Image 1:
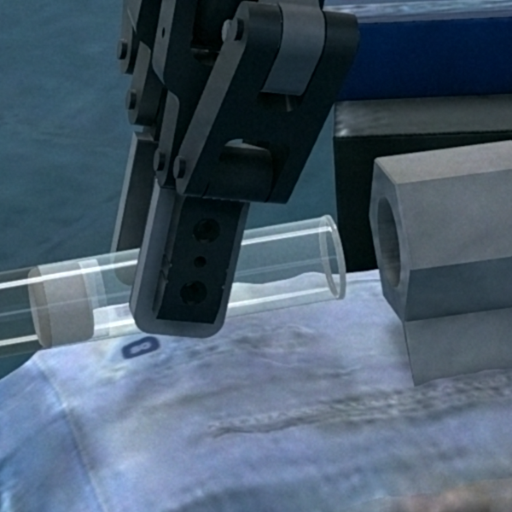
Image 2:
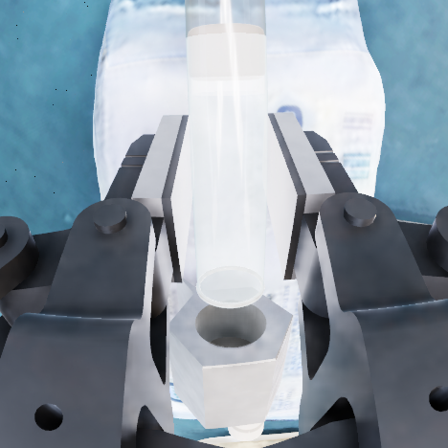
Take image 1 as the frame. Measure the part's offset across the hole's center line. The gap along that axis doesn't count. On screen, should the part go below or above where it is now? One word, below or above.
above
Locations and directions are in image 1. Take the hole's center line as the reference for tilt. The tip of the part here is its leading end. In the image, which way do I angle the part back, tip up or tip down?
Tip down
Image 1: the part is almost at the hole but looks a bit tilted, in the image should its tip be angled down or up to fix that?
its tip should be angled down.
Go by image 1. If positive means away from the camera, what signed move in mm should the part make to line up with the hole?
-1 mm
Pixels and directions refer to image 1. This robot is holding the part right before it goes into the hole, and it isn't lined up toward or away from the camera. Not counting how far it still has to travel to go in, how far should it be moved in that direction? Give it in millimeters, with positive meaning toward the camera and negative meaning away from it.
+1 mm
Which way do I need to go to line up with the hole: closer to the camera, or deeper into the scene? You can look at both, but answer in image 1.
Closer to the camera.
